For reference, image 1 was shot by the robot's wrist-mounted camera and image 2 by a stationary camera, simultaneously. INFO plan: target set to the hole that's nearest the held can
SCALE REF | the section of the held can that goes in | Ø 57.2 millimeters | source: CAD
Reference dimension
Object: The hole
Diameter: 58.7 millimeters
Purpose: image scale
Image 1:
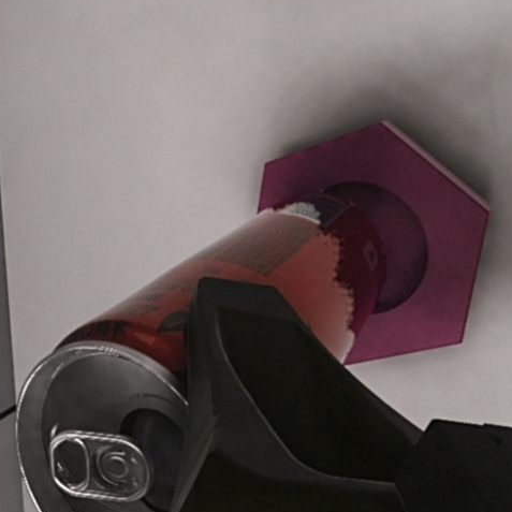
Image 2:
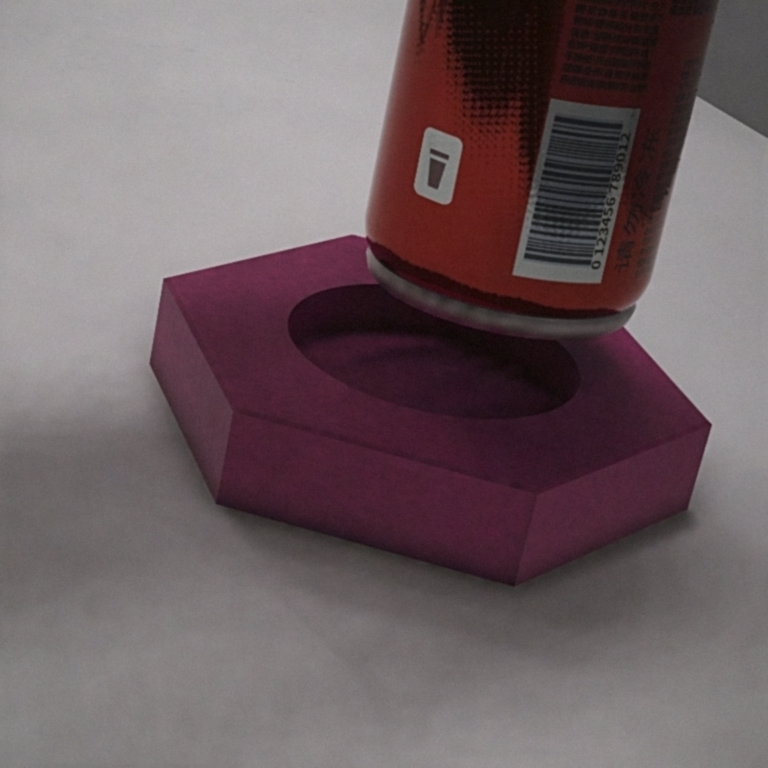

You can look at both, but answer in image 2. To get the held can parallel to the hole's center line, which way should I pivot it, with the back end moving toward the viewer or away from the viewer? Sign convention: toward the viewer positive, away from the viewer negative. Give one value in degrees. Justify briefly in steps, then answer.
If it were straight, the held can would be seen about 68° from end-on
It's seen about 72° from end-on
Its back end leans 72 - 68 = 4° away from the viewer, so its leading end points toward the viewer
=> +4

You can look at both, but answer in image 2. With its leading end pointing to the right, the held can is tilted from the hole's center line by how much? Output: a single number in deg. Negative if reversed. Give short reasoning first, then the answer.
Leading end at [498, 291]
50 mm back along its center line: [551, 43]
If it were straight, that would be at [555, 49]
The difference has a component of 4.6 px to the left
At about 5.33 px/mm, that's 4.6 / 5.33 = 0.9 mm
Its back end leans asin(0.9 / 50) = 1° that way, so its leading end points to the right
=> +1

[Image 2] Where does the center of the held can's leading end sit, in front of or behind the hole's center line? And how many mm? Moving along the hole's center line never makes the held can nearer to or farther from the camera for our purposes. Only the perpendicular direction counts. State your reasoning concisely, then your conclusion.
Image 2: leading end at [498, 291], hole at [434, 347]
Image 1: leading end at [323, 252], hole at [357, 248]
Let g be the gap along the axis, d the offset away from image 2's camera, and s the offset to the right in image 2
s ≈ 9.6 mm
In image 2 it looks 13.6 mm out along the axis: 0.92 g + 0.4 d = 13.6
In image 1 it looks 11.2 mm out along the axis: 0.31 g + 0.95 d + 0.08 s = 11.2
Solving: g = 11.7 mm, d = 7.2 mm
=> behind, 7.2 mm
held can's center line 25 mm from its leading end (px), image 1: [304, 272]
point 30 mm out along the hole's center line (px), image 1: [341, 265]
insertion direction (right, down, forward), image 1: [0.40, -0.06, 0.91]
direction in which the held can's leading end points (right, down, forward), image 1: [0.43, -0.14, 0.89]
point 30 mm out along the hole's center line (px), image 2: [466, 207]
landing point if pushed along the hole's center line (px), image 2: [485, 344]
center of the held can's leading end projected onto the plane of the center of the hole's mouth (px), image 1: [330, 246]
